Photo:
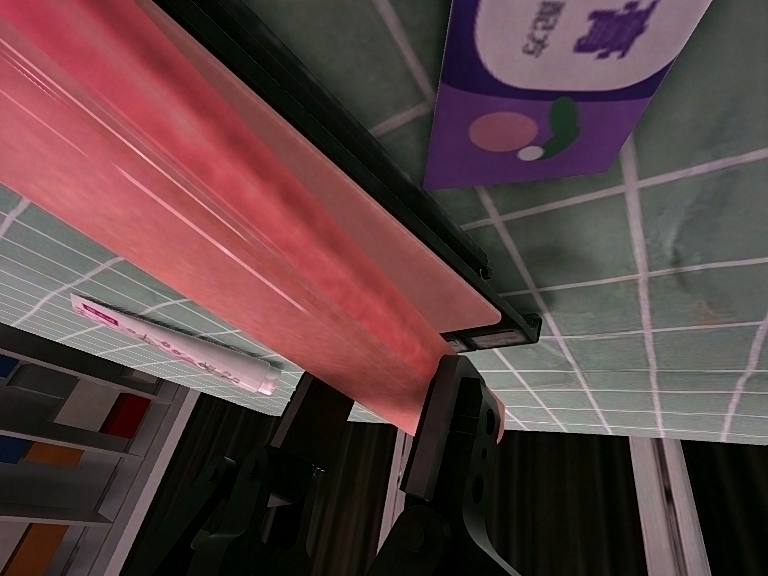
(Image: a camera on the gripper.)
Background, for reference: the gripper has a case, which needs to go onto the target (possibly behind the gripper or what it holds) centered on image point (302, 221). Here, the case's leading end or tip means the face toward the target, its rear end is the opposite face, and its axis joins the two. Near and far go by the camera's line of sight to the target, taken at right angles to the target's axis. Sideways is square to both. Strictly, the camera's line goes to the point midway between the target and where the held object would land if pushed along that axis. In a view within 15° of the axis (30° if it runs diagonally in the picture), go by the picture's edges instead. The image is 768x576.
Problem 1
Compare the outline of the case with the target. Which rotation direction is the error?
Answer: Clockwise

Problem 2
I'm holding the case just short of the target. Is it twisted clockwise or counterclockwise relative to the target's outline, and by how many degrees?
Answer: Clockwise, 10 degrees.

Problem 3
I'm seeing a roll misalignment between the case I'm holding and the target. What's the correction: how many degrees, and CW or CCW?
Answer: 10° CCW

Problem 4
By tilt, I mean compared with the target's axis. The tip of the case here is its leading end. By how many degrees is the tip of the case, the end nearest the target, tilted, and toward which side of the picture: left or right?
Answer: 6° to the right

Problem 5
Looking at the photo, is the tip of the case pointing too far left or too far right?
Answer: It's pointing too far right.

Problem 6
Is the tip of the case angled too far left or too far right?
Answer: Too far right

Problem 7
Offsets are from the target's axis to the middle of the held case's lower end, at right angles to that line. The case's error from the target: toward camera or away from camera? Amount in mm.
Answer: Toward camera, 11.1 mm.

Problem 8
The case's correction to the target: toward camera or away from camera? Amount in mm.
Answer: Away from camera, 11.1 mm.

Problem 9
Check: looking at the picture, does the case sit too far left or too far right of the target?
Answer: Too far right
